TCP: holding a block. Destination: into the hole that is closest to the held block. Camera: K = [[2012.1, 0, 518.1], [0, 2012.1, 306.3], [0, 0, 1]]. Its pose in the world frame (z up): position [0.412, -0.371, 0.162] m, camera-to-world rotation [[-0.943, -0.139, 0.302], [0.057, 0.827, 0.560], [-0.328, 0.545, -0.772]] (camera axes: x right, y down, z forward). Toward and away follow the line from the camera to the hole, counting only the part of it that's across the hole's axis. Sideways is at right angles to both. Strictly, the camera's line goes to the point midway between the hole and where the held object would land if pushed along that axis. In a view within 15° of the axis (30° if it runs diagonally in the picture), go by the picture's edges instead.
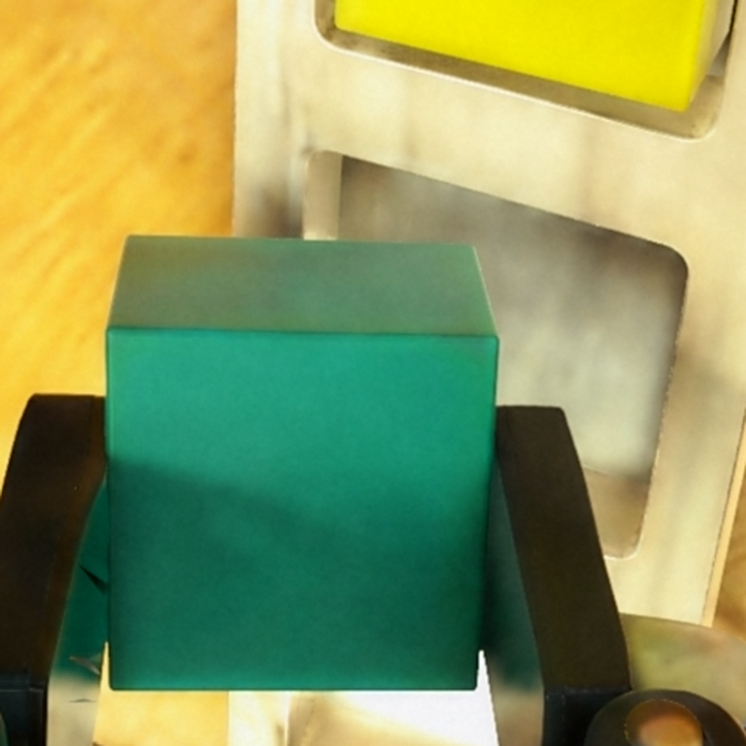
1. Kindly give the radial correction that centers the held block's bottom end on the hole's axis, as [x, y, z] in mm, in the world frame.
[-13.2, 1.8, 0.0]
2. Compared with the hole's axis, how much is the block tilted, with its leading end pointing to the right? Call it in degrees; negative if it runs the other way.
-15
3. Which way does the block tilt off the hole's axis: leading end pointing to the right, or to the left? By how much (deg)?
15° left
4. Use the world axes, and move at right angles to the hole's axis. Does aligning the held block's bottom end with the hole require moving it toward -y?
No
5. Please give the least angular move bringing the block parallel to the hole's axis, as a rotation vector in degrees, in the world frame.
[-13, 26, 0]
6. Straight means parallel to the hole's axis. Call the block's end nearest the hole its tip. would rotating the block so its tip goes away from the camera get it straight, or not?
no
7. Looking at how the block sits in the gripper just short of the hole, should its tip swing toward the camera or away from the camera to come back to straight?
Its tip should swing 25° toward the camera.
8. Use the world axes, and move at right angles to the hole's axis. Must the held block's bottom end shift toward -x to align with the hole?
Yes
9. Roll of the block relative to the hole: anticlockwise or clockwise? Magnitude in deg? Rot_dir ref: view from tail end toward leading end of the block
4° anticlockwise
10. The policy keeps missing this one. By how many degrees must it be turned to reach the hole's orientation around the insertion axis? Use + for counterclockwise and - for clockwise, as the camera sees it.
-4°
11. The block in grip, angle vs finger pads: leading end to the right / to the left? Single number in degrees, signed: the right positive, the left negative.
-1
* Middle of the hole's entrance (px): [478, 362]
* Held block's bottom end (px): [297, 406]
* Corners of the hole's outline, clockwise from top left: [307, 143], [695, 251], [636, 564], [293, 456]
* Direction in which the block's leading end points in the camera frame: [-0.11, -0.36, 0.93]
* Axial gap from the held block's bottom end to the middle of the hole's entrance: 13.3 mm
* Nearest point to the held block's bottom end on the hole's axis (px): [429, 443]
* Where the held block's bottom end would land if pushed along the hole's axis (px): [352, 328]
